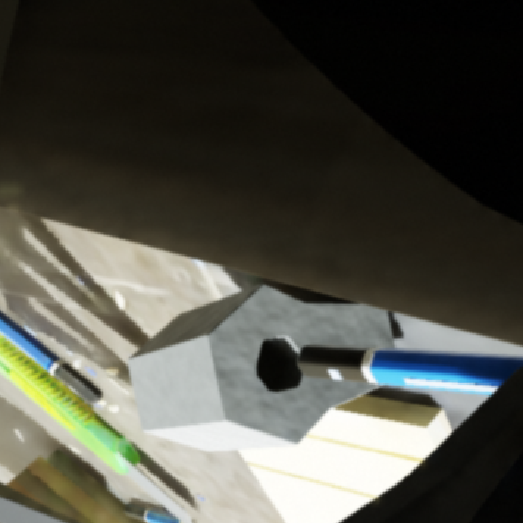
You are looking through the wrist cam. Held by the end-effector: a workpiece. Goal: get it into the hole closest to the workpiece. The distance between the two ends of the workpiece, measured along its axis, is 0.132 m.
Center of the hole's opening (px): (280, 364)
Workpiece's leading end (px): (306, 359)
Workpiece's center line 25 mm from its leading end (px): (381, 365)
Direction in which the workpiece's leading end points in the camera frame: [-0.73, -0.03, 0.68]
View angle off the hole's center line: 30°
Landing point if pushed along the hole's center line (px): (286, 363)
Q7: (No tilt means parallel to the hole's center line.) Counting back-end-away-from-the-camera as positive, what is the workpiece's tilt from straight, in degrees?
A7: 6 degrees
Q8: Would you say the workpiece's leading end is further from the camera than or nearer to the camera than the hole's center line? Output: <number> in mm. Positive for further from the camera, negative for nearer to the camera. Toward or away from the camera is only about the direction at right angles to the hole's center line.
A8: 1.6
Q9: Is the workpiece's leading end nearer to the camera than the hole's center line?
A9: No
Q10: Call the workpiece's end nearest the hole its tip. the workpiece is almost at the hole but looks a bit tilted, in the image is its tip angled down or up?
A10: its tip is angled up.
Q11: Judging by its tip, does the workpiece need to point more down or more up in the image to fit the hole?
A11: down
